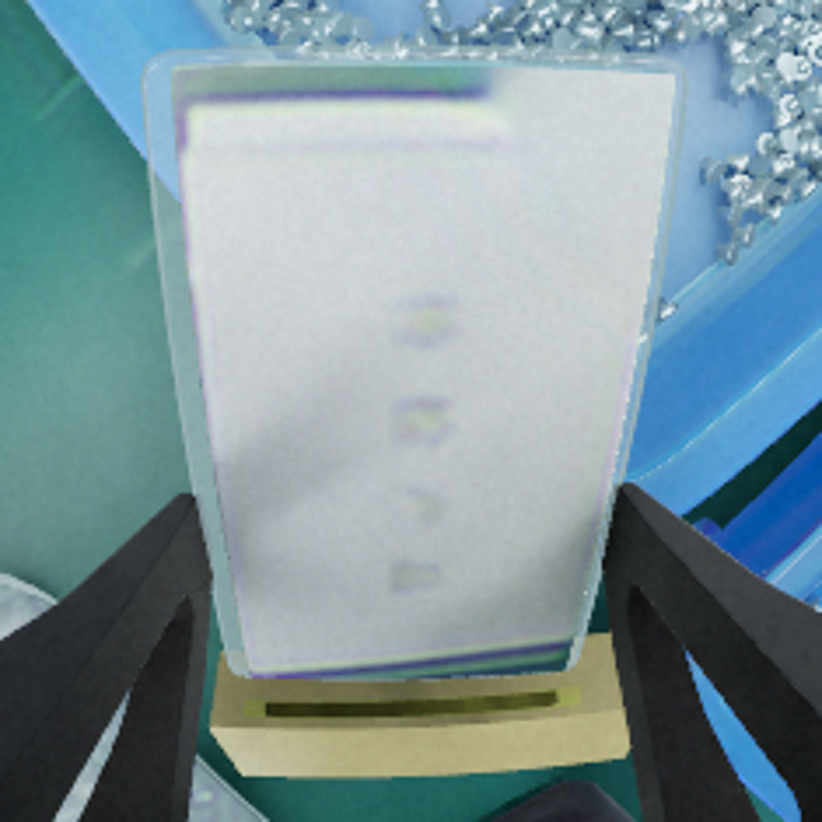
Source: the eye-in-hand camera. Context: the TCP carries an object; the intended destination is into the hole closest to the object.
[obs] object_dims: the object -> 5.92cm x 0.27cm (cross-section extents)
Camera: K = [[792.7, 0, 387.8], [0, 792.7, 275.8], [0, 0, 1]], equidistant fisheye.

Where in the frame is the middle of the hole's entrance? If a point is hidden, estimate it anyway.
x=410, y=708
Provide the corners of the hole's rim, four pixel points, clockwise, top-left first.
x=265, y=702, x=557, y=690, x=559, y=705, x=264, y=717
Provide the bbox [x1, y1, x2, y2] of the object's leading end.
[231, 662, 574, 679]
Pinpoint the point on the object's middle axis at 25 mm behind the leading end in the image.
x=407, y=580
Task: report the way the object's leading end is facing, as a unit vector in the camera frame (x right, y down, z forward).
[-0.01, 0.90, 0.43]
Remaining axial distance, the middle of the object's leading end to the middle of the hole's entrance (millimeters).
28.6 mm
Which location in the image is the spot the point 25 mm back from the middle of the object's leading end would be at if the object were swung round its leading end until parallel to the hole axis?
x=392, y=602
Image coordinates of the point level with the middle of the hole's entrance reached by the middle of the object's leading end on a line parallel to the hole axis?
x=413, y=737
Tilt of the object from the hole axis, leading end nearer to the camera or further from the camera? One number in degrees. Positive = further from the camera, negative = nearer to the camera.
-9
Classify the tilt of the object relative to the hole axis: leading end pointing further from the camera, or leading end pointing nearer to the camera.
Nearer
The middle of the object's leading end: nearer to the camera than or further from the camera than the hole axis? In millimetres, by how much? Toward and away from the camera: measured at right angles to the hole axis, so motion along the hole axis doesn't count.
6.7 mm nearer
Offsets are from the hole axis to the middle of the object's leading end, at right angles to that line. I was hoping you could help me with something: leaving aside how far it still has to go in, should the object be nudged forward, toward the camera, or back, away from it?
back
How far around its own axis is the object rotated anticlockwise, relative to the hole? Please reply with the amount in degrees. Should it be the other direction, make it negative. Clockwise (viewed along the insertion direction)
1
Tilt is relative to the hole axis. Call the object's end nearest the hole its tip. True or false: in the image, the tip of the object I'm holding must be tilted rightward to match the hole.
True
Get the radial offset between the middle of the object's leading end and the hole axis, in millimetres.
6.7
